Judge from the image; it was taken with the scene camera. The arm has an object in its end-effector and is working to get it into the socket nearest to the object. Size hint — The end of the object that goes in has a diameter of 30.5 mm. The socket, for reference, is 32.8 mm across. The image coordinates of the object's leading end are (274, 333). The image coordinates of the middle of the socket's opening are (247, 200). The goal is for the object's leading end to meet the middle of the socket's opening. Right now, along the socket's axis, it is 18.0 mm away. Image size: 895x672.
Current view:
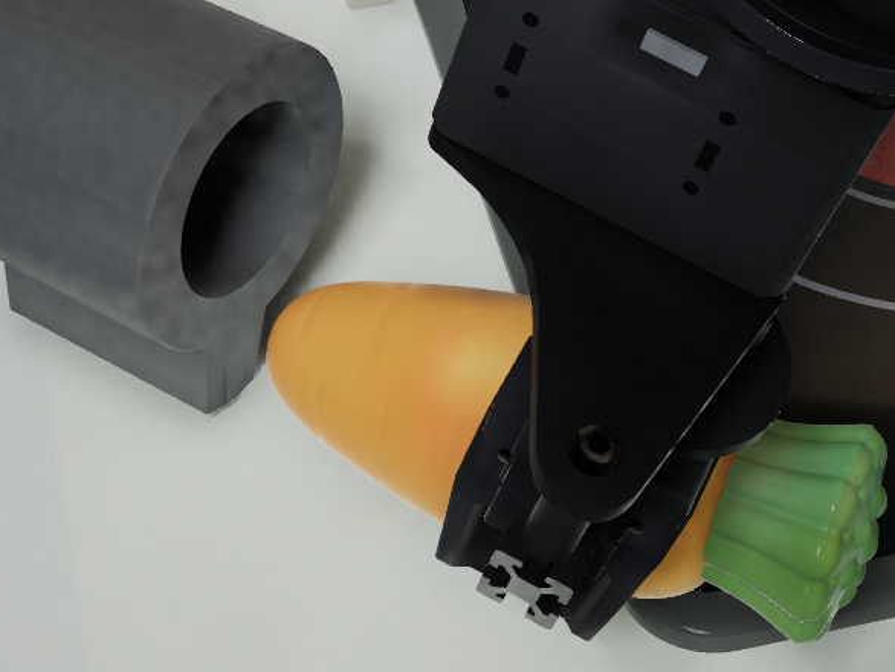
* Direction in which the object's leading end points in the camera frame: [-0.89, -0.31, 0.32]

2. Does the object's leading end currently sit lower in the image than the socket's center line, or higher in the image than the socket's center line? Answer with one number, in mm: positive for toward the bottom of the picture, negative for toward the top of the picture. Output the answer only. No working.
16.2

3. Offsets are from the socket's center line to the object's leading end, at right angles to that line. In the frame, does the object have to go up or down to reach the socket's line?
It has to go up in the frame.
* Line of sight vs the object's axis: 71°

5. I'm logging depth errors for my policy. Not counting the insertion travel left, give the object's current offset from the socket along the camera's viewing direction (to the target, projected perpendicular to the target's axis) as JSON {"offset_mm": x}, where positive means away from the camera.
{"offset_mm": -7.2}

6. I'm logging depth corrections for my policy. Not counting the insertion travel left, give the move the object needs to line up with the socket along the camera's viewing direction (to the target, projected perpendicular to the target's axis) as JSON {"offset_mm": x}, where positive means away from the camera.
{"offset_mm": 7.2}

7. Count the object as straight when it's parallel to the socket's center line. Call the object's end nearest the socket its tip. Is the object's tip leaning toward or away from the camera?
It's leaning toward the camera.

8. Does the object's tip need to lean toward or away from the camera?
It needs to lean away from the camera.
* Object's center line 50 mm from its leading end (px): (591, 448)
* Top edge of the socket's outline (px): (294, 105)
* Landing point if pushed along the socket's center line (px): (180, 285)

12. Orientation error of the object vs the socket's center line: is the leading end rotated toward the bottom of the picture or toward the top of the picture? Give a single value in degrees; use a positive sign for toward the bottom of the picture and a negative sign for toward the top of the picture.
6

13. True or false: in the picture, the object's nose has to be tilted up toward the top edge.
True
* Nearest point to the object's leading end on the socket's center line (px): (342, 245)
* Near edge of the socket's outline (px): (200, 174)
